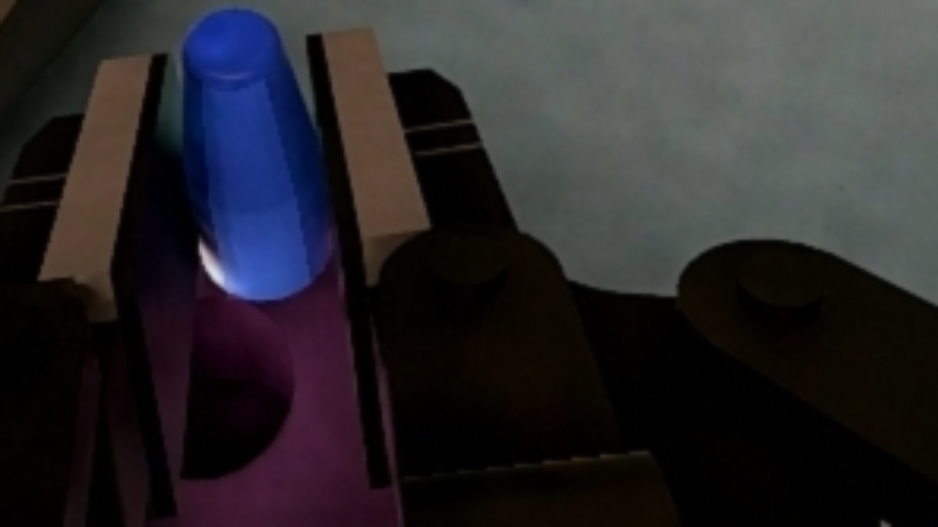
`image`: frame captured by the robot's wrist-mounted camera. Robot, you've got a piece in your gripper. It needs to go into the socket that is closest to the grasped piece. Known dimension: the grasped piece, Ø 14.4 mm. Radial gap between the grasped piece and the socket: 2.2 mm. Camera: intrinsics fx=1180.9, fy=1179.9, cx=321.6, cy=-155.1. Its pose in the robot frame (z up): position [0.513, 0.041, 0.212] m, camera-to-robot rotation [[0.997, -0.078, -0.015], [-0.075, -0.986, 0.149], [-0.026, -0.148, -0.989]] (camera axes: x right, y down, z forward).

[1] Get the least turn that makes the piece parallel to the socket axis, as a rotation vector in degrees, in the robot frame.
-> [0, 0, 0]
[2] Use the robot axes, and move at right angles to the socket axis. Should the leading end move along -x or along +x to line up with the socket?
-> -x
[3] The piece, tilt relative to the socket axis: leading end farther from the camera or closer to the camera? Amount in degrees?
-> closer, 0.4°
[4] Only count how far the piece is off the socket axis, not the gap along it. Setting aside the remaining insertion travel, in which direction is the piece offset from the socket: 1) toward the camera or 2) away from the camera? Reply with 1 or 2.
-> 2
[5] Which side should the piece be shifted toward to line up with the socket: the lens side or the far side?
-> the lens side
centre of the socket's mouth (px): (205, 383)
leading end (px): (267, 238)
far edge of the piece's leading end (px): (251, 182)
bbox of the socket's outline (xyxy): [114, 296, 295, 480]
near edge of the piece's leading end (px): (284, 299)
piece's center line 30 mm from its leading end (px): (235, 65)
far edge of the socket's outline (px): (187, 300)
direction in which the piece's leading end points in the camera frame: [0.07, 0.75, 0.66]
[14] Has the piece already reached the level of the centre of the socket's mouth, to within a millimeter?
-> no
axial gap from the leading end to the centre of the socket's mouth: 6 mm
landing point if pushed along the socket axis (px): (272, 267)
